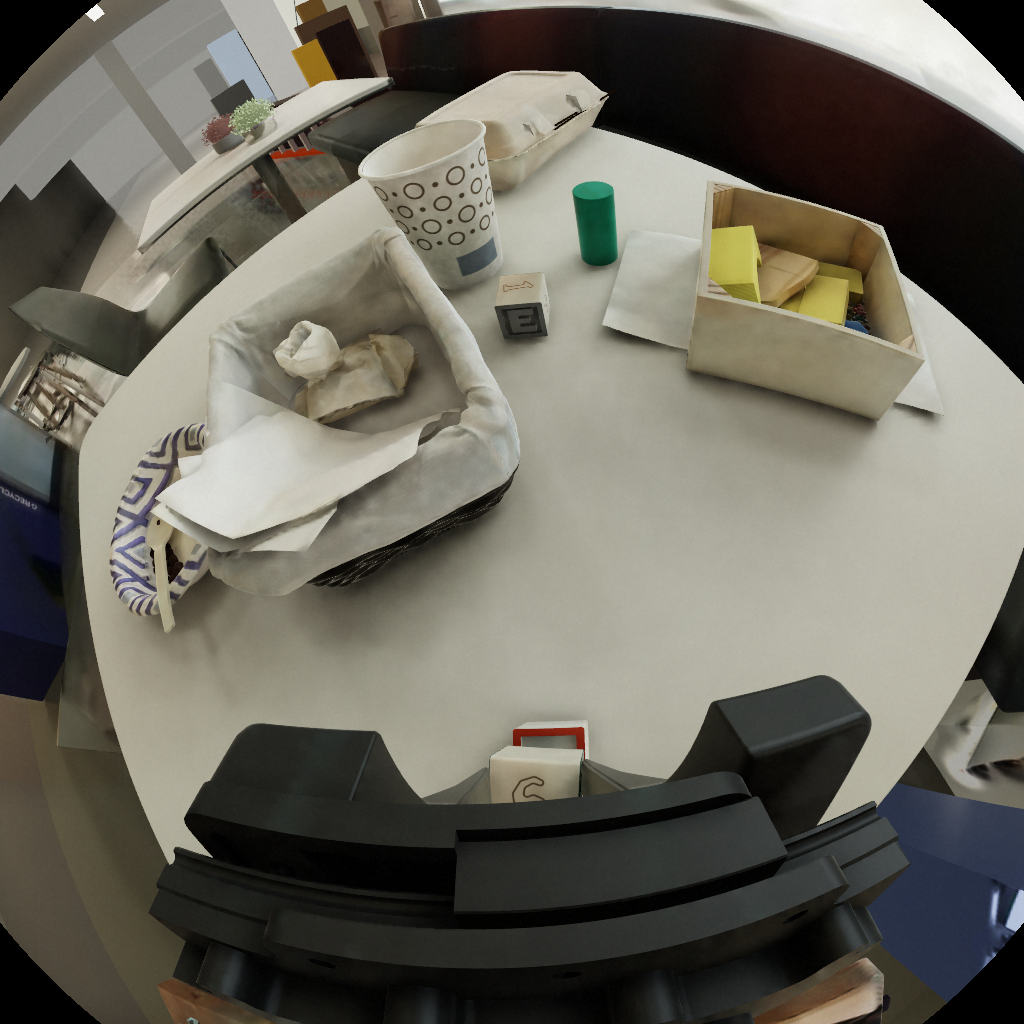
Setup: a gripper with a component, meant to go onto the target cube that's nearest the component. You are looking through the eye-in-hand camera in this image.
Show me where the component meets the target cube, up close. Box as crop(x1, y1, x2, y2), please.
crop(460, 700, 640, 880)
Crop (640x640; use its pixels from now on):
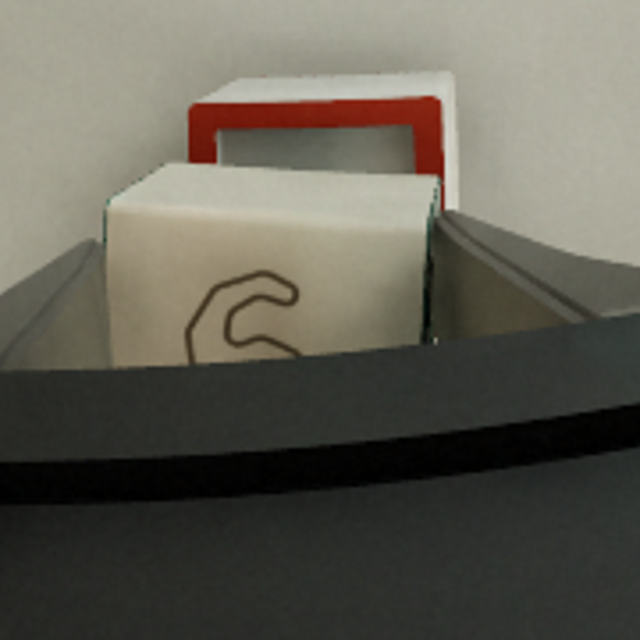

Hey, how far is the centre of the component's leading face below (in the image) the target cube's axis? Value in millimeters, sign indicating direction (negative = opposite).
7.0

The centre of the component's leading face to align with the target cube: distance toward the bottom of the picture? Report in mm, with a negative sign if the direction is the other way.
-7.0

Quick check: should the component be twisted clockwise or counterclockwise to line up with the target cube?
counterclockwise

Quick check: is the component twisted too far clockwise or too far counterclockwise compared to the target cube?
clockwise

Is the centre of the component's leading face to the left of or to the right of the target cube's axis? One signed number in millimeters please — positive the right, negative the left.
-0.8

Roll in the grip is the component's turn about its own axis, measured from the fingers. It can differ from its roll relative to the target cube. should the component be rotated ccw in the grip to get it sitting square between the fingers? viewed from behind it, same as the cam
yes

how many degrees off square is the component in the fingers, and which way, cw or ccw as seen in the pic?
7° cw
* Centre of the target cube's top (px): (316, 222)
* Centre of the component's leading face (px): (299, 295)
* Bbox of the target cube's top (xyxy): [185, 94, 450, 340]
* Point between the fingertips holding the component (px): (261, 261)

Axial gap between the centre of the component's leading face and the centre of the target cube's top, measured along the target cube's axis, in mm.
Can't tell exactly when looking along the axis: roughly 2 to 22 mm. A look from the side would settle it.
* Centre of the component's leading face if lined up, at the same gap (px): (306, 235)
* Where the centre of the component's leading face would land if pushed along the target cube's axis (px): (309, 279)
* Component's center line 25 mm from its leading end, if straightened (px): (262, 350)
